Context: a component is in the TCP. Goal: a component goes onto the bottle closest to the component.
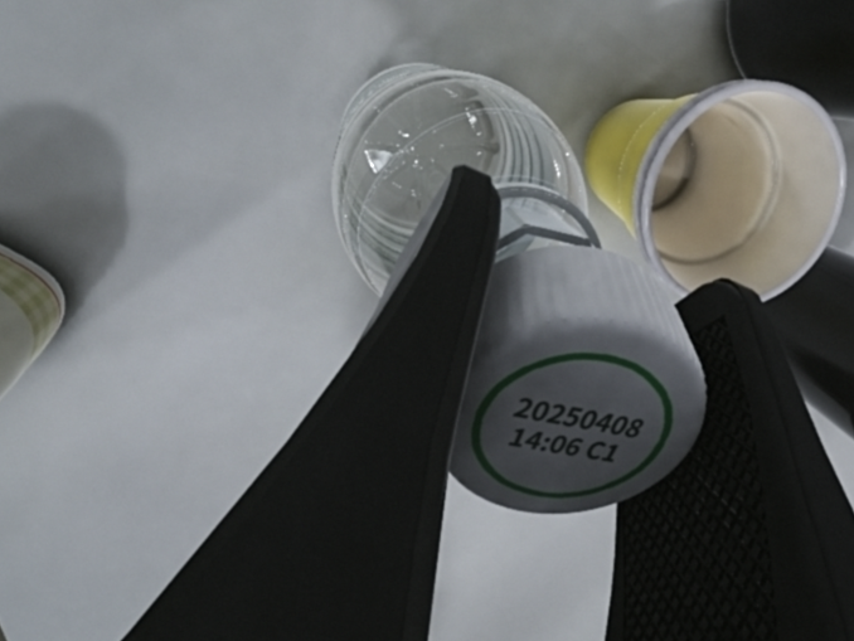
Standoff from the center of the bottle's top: 13.3 mm
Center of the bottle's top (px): (535, 309)
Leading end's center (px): (558, 348)
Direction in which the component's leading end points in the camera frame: [-0.12, -0.54, 0.84]
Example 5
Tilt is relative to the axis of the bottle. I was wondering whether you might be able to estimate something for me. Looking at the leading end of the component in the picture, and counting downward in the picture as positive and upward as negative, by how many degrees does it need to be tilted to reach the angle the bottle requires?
+13°
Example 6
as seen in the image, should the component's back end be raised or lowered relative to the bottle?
it should be raised.
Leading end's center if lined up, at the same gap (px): (563, 348)
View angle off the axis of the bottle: 27°
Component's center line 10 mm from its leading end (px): (568, 403)
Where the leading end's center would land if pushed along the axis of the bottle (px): (531, 309)
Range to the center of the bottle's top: 9.4 cm
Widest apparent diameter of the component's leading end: 244 px
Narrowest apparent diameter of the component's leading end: 189 px
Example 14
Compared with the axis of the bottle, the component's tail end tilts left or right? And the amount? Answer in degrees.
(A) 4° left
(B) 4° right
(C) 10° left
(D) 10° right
C
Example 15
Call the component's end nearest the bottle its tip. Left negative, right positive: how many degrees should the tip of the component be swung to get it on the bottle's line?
-10°
